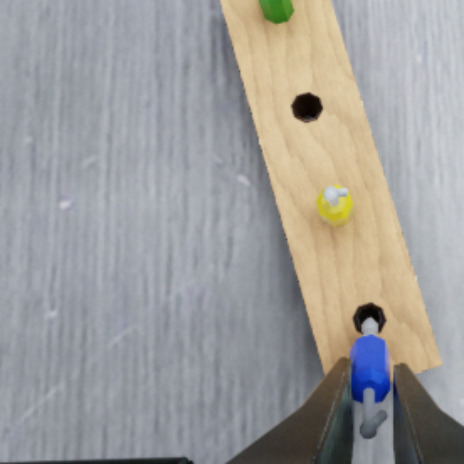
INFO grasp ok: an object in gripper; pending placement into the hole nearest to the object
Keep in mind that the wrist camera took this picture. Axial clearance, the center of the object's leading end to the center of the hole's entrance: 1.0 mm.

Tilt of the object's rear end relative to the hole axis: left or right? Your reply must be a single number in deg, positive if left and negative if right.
0

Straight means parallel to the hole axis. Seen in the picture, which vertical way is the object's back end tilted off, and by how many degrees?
Down, 25°

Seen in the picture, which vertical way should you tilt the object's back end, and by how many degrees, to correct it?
Up, 25°

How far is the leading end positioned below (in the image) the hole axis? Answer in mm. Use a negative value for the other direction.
0
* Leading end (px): (370, 319)
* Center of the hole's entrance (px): (369, 319)
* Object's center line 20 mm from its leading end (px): (369, 357)
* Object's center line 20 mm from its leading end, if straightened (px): (370, 323)
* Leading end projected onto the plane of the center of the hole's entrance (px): (370, 319)
